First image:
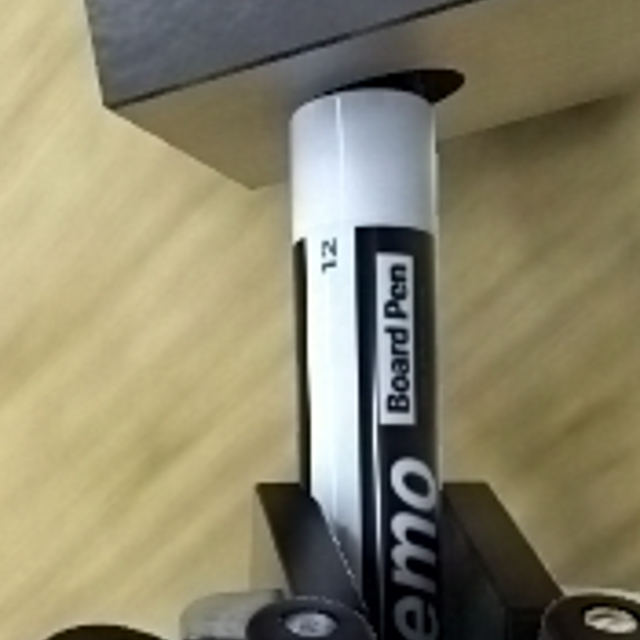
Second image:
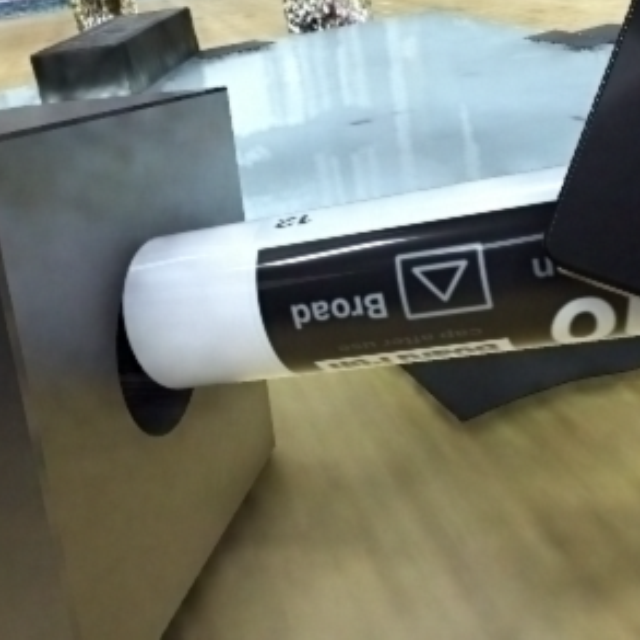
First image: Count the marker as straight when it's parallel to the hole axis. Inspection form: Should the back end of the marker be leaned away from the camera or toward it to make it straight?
The back end should be leaned 7° away from the camera.

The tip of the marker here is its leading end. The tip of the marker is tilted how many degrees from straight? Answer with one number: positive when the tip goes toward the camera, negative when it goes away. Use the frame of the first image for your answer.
-7°

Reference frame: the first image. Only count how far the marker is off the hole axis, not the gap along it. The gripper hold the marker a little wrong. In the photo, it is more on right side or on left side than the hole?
Left side

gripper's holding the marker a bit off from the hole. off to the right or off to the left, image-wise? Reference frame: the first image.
to the left

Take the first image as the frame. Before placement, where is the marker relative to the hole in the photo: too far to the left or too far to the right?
It's too far to the left.

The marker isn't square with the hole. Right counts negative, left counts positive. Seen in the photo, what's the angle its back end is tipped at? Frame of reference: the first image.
8°

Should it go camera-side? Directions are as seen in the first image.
No.

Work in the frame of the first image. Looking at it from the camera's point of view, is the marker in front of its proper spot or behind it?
front

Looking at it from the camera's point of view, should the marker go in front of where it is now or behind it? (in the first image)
behind
